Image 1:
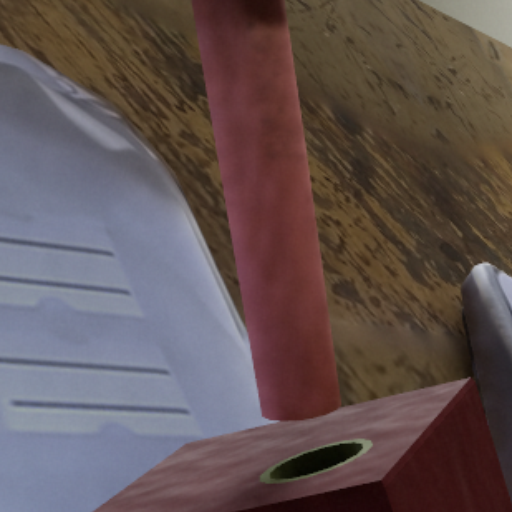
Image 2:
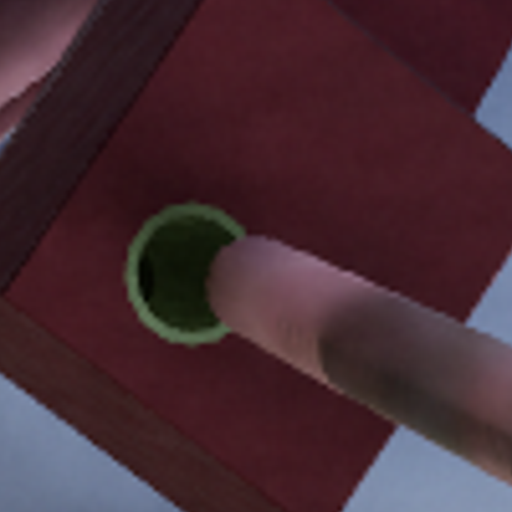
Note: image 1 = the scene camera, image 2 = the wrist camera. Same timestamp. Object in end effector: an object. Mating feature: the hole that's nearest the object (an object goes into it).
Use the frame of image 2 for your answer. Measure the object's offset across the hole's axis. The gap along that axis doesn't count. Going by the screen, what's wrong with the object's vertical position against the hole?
It's low

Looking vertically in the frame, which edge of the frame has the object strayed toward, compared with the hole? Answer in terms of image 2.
The bottom edge

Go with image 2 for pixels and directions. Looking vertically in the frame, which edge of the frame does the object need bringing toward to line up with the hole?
The top edge

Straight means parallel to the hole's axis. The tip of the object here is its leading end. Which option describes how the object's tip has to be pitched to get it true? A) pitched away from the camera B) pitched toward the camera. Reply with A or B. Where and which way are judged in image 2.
B

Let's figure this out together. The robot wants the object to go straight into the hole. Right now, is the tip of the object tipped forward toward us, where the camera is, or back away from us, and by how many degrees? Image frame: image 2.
Back away from us, 8 degrees.

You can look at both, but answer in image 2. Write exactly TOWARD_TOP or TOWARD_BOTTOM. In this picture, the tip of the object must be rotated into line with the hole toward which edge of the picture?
TOWARD_BOTTOM

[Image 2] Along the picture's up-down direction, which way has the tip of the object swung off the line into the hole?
Upward

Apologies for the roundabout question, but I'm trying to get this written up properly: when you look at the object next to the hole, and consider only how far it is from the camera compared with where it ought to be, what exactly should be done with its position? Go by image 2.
Move it closer to the camera
